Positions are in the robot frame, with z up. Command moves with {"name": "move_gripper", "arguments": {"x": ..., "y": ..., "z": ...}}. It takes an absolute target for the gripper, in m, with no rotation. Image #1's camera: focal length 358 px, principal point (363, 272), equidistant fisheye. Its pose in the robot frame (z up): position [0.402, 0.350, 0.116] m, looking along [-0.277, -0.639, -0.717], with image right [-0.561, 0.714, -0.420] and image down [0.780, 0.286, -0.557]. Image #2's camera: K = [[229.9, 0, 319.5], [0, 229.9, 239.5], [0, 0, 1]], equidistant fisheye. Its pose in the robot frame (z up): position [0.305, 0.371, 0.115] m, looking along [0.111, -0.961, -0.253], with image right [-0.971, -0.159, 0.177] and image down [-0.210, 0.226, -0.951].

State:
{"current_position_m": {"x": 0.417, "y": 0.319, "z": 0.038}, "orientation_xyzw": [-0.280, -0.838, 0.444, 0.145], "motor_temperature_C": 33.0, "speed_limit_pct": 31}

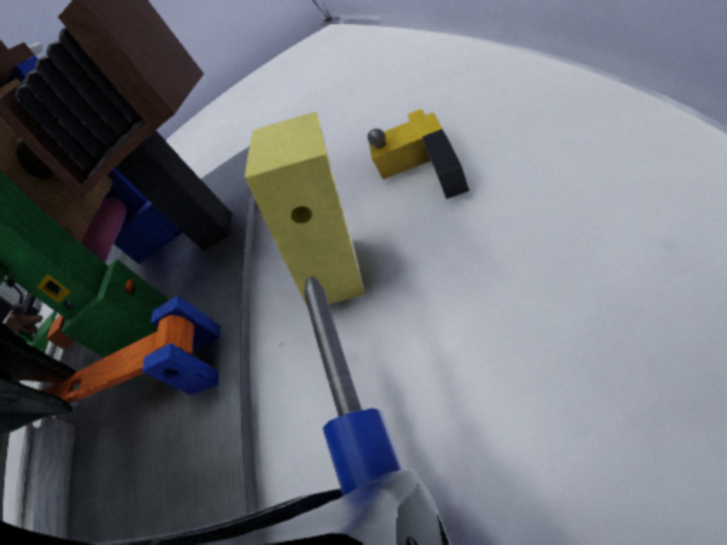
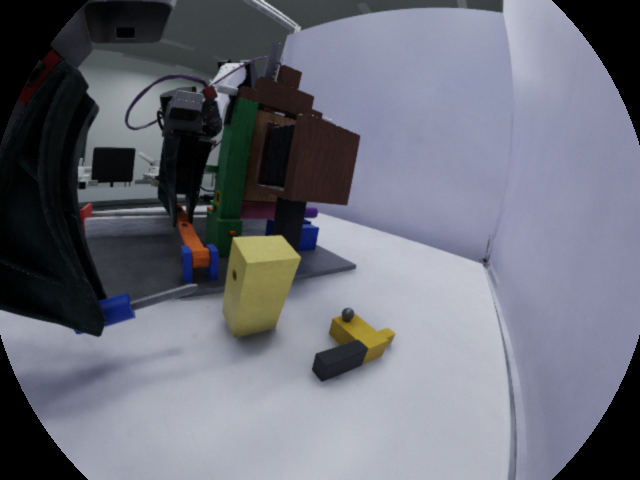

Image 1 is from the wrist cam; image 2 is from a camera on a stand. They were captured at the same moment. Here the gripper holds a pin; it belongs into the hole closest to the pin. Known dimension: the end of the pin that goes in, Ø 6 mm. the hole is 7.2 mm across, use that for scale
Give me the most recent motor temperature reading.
33.0 C
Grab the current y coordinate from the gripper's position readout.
0.319
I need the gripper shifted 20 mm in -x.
{"name": "move_gripper", "arguments": {"x": 0.397, "y": 0.319, "z": 0.038}}
